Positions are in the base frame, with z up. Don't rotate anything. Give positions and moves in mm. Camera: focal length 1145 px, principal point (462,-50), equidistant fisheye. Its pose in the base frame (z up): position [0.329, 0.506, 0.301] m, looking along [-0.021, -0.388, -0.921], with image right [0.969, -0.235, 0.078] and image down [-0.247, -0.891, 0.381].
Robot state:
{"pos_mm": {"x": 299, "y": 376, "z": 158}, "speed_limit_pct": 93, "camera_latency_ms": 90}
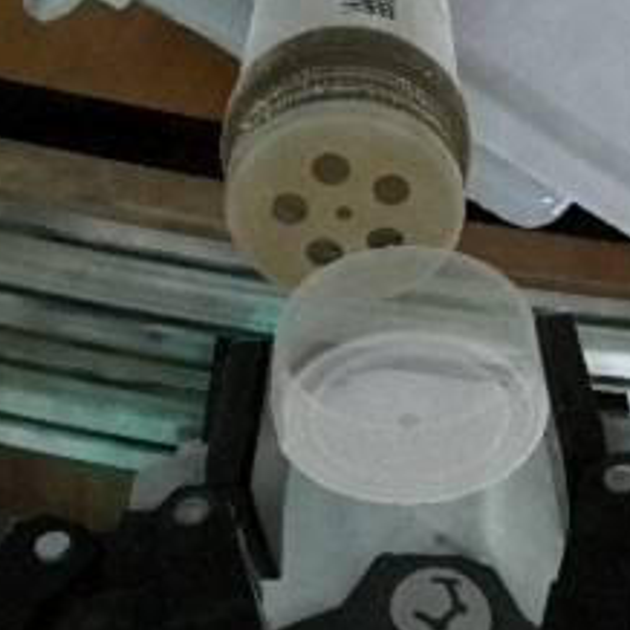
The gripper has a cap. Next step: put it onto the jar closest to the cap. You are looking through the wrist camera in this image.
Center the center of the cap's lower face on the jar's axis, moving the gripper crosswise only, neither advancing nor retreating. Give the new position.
{"x": 295, "y": 399, "z": 158}
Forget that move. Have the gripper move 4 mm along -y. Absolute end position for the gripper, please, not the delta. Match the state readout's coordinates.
{"x": 299, "y": 372, "z": 158}
